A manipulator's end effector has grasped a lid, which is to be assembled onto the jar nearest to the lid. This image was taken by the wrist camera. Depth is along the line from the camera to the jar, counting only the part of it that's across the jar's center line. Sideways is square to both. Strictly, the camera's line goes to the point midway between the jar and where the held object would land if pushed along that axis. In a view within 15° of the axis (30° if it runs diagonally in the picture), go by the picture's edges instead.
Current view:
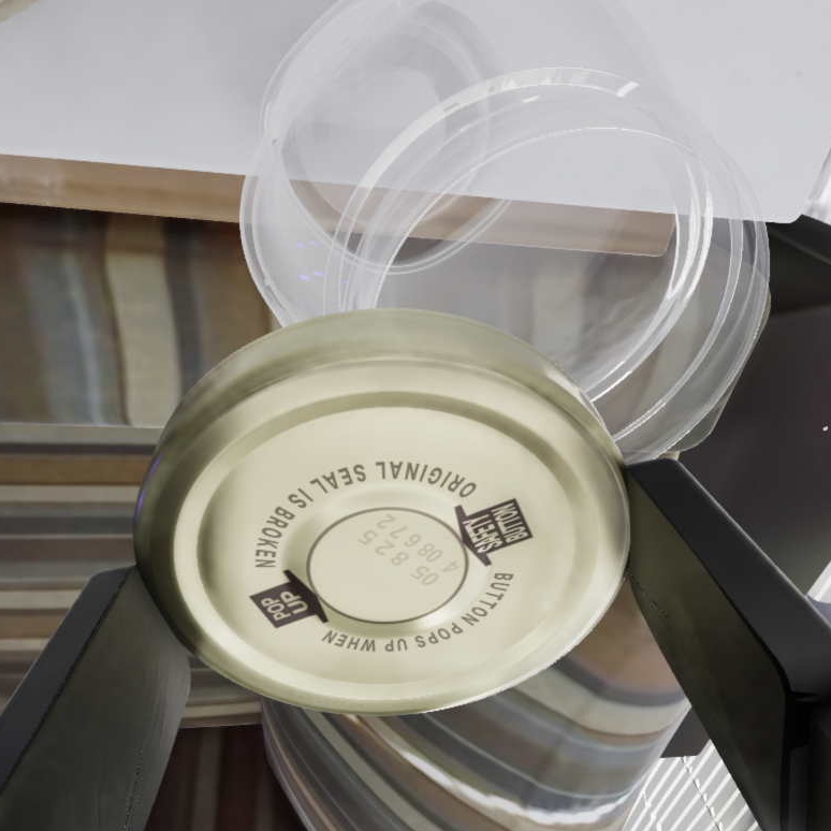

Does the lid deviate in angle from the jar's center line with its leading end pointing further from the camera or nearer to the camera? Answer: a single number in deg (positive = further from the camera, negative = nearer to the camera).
2.4
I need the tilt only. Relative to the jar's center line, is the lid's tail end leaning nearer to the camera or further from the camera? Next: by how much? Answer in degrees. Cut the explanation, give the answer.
nearer, 2.4 degrees
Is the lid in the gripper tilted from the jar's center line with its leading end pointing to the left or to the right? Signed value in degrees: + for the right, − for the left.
4.5
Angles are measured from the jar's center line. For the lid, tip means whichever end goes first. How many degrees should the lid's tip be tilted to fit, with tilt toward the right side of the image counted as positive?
-4.5°
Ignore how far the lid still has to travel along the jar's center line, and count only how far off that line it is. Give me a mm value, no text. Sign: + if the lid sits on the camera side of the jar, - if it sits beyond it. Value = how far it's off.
-14
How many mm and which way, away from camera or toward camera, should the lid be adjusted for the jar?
14 mm toward the camera.
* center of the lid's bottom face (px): (385, 521)
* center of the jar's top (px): (563, 341)
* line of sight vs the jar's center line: 34.2 degrees
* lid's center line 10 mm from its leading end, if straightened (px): (394, 571)
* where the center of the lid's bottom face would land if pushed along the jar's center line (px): (381, 501)
